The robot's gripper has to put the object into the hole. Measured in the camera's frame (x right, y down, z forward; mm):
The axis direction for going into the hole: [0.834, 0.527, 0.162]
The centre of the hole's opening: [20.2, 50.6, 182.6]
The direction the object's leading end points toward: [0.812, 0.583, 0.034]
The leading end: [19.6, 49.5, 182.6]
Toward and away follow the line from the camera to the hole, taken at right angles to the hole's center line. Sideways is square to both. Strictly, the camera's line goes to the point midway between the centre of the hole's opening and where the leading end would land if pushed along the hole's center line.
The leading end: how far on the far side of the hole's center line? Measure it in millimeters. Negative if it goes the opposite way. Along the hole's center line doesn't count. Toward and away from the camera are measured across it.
0

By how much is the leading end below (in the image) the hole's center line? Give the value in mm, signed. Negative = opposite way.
-1

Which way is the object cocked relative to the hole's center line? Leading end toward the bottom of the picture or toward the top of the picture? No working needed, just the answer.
Down

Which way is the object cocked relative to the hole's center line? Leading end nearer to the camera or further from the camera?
Nearer
